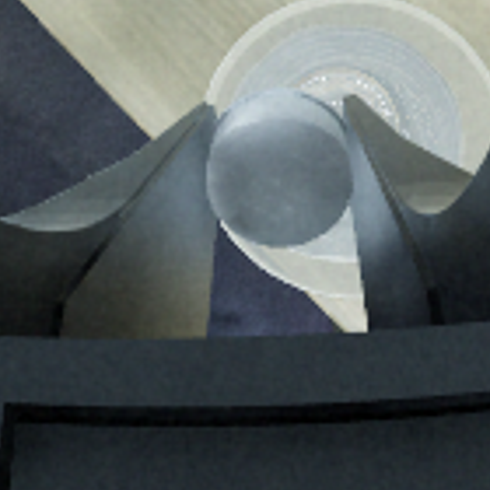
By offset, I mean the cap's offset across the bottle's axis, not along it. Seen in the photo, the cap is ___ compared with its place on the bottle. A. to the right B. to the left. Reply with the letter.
B
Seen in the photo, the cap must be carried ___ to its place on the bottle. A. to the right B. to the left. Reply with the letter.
A
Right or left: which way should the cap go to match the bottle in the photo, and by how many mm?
Right, 10 mm
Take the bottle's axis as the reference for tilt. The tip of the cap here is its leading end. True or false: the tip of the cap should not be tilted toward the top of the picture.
True
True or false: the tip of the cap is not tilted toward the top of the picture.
False
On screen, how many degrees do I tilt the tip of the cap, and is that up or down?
25°, down
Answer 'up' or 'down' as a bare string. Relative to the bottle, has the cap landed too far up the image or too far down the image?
down
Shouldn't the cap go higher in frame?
Yes
